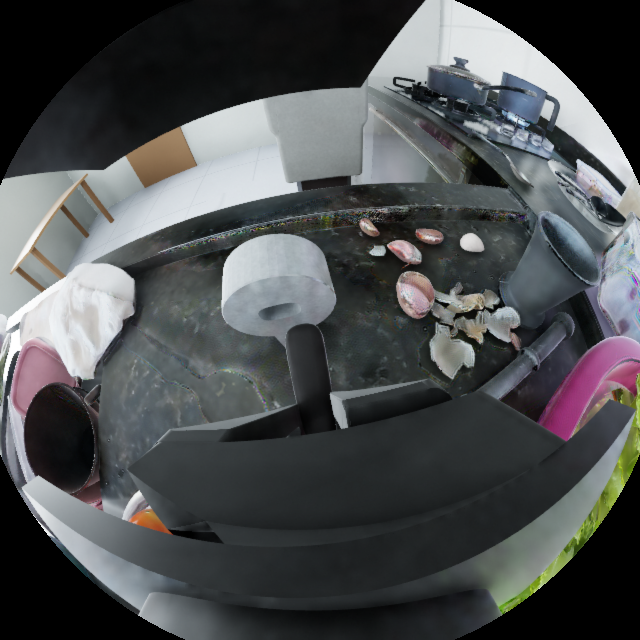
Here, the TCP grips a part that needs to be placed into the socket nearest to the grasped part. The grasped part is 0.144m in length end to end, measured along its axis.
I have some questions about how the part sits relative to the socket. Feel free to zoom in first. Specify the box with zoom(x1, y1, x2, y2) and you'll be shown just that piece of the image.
zoom(240, 260, 410, 430)
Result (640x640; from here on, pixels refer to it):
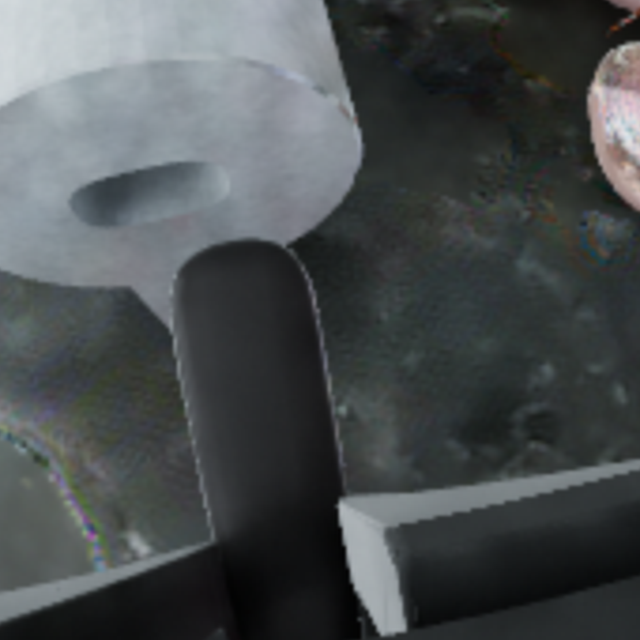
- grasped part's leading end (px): (231,243)
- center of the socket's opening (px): (149,195)
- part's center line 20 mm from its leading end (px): (257,392)
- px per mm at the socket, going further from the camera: 3.8
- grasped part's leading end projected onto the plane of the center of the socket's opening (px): (222,192)
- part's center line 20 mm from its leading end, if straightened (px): (257,386)

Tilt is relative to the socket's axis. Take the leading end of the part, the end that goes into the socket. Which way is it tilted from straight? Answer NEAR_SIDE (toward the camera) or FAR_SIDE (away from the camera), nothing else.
NEAR_SIDE

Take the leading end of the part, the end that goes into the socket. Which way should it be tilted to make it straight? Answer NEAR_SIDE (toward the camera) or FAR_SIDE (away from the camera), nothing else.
FAR_SIDE

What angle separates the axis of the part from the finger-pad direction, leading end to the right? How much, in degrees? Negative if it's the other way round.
0

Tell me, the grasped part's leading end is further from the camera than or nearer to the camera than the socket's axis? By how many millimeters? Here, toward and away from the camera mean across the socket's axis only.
further, 1.9 mm

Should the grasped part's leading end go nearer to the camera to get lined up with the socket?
yes

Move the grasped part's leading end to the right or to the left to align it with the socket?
left

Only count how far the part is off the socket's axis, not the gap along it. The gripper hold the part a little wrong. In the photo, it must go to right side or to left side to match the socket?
Left side
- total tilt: 13 deg
